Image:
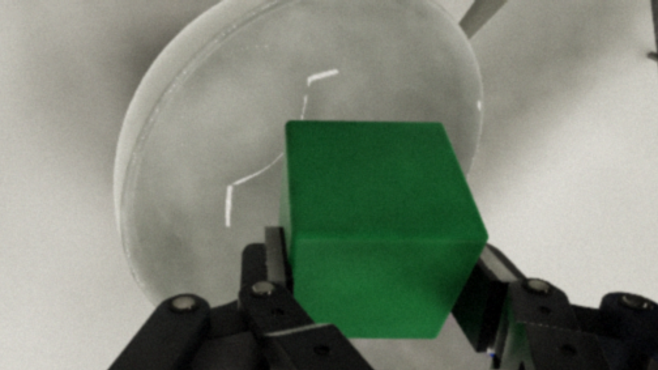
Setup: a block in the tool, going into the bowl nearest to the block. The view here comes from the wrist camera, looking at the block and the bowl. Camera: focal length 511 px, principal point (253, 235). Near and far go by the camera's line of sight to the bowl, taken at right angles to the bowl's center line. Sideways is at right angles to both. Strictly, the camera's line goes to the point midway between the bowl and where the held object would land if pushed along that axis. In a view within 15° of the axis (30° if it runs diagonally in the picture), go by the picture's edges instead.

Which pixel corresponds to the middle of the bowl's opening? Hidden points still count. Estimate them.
(319, 195)
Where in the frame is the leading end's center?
(352, 178)
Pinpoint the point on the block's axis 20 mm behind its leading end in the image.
(360, 219)
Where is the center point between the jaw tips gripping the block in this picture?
(357, 253)
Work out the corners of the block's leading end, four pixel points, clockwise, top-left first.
(285, 117), (444, 119), (407, 227), (278, 226)
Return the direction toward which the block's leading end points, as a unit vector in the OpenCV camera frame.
[0.01, -0.74, 0.67]
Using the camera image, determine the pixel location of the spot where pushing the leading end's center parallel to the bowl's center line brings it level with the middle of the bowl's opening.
(331, 158)
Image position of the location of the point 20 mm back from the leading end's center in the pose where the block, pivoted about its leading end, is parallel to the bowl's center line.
(385, 209)
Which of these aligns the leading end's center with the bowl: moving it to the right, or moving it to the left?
Left
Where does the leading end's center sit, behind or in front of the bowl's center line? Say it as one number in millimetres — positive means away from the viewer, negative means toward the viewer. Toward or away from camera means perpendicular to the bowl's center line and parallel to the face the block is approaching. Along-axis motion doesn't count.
-10
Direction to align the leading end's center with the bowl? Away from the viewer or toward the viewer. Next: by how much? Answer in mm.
10 mm away
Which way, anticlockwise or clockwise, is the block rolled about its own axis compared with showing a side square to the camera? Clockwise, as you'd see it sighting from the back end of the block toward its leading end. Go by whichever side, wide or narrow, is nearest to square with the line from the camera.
Clockwise
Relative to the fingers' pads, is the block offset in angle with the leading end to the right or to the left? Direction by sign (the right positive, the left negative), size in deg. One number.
1
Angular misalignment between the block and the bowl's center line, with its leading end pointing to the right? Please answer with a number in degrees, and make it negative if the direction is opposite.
23
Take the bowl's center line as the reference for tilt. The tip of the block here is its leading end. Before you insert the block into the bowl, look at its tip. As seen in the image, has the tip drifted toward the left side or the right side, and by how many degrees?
The right side, 23 degrees
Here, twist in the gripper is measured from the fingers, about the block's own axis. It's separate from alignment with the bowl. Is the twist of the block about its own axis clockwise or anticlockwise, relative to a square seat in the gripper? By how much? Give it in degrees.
1° clockwise
